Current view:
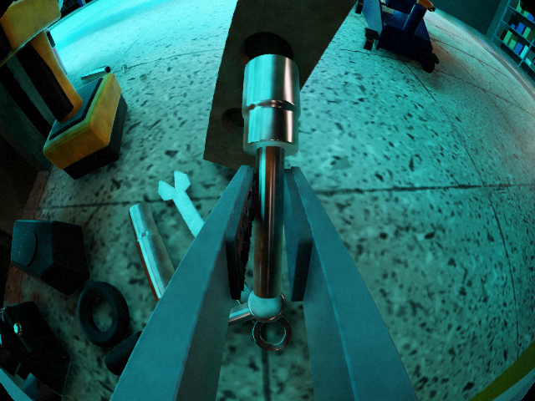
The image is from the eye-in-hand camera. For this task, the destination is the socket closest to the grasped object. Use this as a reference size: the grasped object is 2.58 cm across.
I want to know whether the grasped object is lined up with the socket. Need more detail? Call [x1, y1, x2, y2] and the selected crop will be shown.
[80, 0, 400, 320]
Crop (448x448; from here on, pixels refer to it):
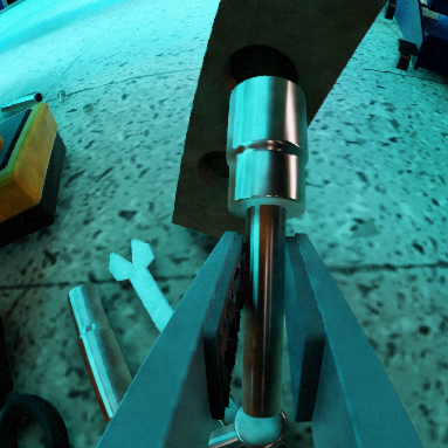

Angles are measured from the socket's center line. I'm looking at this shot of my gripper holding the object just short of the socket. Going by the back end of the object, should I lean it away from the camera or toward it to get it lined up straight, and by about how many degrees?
Toward the camera, 18°

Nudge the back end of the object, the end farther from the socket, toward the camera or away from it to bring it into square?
Toward the camera

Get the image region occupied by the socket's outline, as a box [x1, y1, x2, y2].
[222, 44, 298, 109]

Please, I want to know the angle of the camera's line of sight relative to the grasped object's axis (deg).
51°

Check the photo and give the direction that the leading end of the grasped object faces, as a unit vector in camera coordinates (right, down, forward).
[0.01, -1.00, 0.09]

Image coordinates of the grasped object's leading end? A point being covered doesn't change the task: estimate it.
[267, 99]

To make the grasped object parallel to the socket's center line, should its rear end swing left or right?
left

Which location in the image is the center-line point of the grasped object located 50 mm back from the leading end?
[266, 236]

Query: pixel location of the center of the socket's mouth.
[260, 78]

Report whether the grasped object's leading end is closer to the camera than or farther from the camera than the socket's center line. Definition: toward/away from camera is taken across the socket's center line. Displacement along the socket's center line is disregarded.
farther

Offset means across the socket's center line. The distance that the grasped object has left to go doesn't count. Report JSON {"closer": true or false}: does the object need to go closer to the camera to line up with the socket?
{"closer": true}

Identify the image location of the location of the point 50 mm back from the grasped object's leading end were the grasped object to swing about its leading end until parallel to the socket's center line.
[232, 201]

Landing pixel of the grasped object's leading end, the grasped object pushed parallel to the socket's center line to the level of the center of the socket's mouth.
[272, 87]

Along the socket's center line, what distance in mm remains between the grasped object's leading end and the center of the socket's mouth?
10 mm
